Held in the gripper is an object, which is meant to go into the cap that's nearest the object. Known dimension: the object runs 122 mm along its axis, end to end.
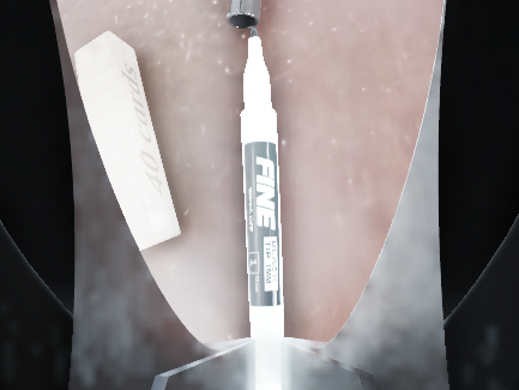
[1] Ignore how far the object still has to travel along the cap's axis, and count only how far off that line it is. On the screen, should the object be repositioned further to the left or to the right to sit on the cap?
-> It should be repositioned further to the left.
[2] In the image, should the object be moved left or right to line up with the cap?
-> Left
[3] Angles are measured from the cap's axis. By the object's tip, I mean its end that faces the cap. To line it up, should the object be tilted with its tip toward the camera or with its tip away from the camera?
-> Tilt it 4.5° with its tip toward the camera.
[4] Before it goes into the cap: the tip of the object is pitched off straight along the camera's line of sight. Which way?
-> Away from the lens
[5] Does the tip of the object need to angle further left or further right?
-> Further right
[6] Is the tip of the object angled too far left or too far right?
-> Too far left
